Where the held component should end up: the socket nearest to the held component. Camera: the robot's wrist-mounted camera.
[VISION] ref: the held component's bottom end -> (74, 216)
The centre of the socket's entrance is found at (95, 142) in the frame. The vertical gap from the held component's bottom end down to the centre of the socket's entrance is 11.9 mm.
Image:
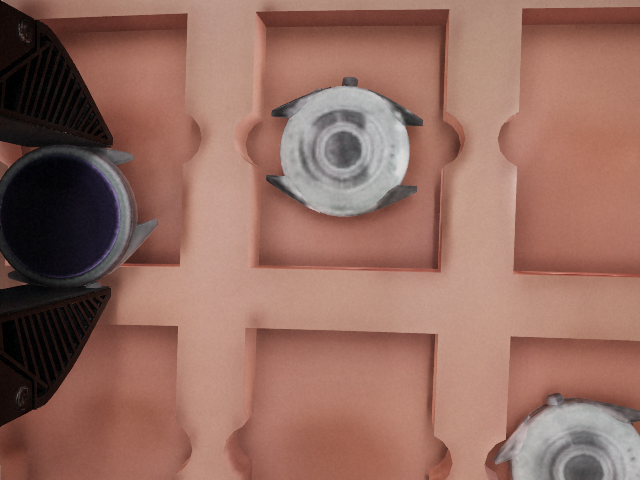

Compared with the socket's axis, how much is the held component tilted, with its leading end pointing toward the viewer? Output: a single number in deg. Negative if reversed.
-4.5
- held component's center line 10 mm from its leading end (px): (59, 216)
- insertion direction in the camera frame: [0.13, -0.03, 0.99]
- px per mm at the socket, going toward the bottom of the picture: 3.1
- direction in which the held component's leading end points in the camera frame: [0.05, -0.02, 1.00]
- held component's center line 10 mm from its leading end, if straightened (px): (56, 216)
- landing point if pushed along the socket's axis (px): (92, 217)
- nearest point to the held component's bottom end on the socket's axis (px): (76, 137)
